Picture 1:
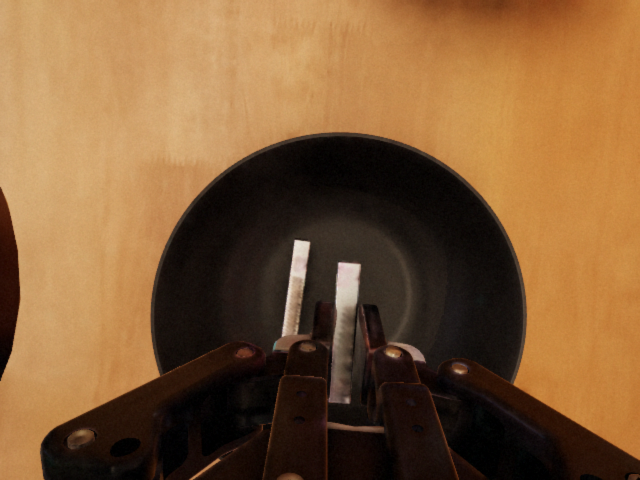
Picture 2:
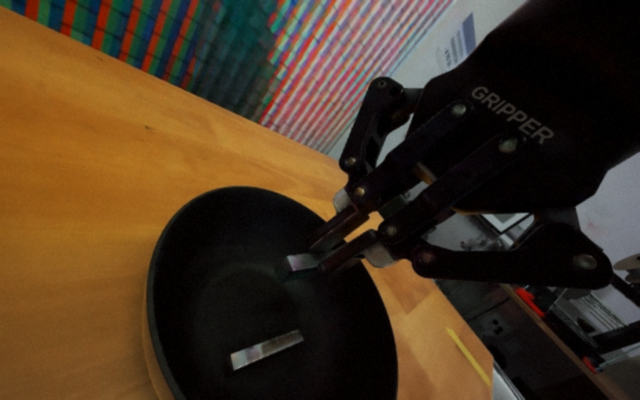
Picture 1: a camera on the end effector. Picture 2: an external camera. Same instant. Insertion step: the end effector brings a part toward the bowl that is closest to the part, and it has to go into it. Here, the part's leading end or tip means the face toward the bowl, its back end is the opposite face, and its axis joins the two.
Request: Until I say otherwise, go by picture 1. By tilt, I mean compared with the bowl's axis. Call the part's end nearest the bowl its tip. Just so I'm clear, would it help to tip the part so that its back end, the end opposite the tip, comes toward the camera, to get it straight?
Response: No
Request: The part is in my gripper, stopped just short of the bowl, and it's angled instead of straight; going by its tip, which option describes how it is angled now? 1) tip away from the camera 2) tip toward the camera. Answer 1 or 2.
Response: 1
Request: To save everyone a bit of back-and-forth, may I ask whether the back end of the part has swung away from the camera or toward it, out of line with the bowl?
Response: Toward
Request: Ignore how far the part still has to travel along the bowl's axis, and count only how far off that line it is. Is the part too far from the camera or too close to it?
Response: Too close to the camera, by 1.2 mm.
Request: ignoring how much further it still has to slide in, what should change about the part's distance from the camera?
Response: make it farther
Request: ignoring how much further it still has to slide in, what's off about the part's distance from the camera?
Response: it's too close
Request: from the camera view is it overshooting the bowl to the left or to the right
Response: to the right
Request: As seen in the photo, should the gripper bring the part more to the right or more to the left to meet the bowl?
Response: It should bring it more to the left.
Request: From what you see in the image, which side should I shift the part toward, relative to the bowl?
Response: The left
